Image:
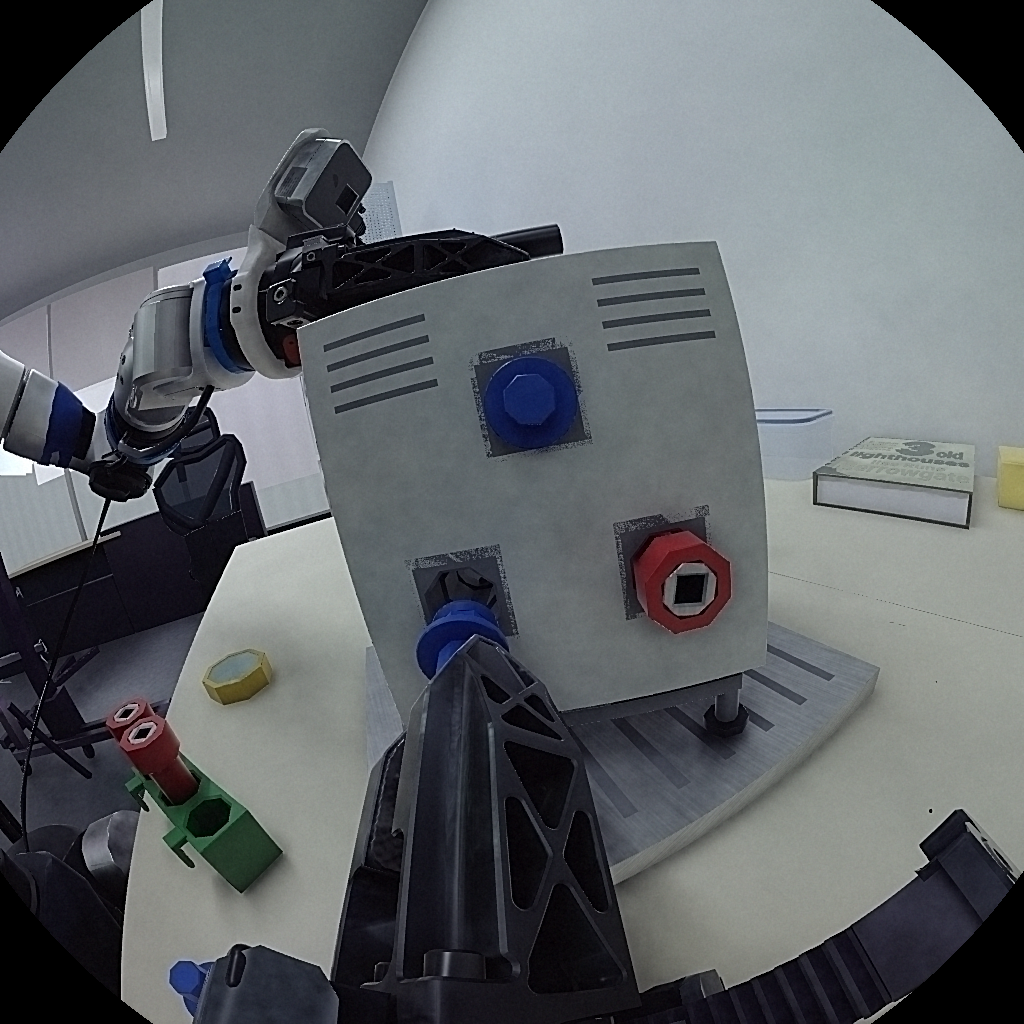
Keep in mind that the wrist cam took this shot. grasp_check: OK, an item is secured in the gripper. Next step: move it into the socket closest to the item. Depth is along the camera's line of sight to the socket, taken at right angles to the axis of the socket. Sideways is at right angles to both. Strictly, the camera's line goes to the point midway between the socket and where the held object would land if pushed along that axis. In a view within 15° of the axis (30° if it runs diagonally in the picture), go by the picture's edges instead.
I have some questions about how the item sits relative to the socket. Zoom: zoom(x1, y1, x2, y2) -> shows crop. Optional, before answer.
zoom(400, 520, 550, 670)
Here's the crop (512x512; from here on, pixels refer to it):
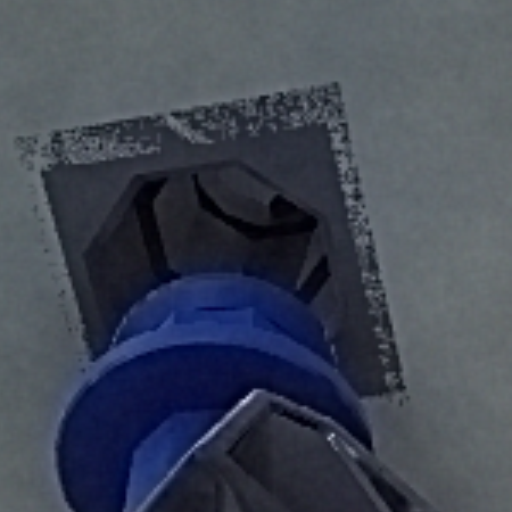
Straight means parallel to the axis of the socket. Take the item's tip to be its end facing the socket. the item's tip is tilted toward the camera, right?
yes
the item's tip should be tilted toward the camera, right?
no
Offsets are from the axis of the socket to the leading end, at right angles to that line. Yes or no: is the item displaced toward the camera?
No
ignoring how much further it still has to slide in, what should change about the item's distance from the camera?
make it closer
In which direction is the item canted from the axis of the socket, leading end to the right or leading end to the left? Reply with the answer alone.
left
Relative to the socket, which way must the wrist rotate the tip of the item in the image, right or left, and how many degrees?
Right, 8 degrees
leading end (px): (224, 357)
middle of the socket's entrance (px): (216, 282)
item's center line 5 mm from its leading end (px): (221, 392)
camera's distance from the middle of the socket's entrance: 12.1 cm
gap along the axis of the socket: 3.6 mm
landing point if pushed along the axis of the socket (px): (231, 338)
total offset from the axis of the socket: 5.1 mm
